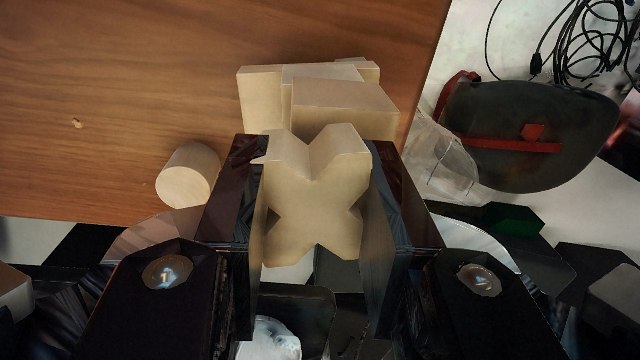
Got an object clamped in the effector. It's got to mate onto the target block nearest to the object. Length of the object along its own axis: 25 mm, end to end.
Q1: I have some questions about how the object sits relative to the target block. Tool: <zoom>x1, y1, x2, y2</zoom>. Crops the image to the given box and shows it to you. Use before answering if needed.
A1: <zoom>150, 0, 470, 320</zoom>
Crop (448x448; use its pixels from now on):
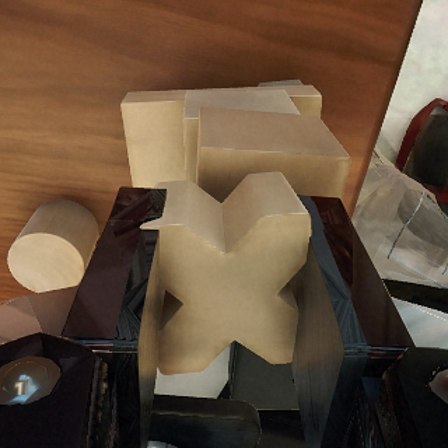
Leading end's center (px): (224, 237)
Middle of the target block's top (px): (267, 220)
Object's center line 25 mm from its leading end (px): (230, 299)
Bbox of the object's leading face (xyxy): [153, 170, 288, 299]
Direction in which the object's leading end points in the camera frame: [-0.06, -0.38, 0.92]
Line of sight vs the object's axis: 21 degrees
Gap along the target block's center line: 5.4 mm
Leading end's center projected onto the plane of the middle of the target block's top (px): (223, 224)

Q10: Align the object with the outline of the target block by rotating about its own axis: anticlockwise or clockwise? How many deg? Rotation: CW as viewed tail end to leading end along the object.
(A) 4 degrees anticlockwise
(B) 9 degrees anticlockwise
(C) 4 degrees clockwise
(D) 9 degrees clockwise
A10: D

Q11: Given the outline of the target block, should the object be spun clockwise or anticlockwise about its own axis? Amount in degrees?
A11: Clockwise, 9 degrees

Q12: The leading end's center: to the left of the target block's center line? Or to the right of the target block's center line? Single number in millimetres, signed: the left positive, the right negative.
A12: +8.9

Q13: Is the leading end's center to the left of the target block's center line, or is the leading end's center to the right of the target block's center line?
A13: Left

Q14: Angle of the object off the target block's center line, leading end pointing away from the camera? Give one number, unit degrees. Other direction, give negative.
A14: +9

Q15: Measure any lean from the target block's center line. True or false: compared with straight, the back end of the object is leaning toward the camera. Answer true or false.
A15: true

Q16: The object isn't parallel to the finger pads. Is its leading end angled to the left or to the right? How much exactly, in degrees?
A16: 0 degrees

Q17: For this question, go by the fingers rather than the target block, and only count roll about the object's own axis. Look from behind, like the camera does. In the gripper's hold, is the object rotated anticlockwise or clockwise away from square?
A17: It's rotated anticlockwise by 9 degrees.

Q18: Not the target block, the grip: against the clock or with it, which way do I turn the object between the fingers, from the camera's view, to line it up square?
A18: with
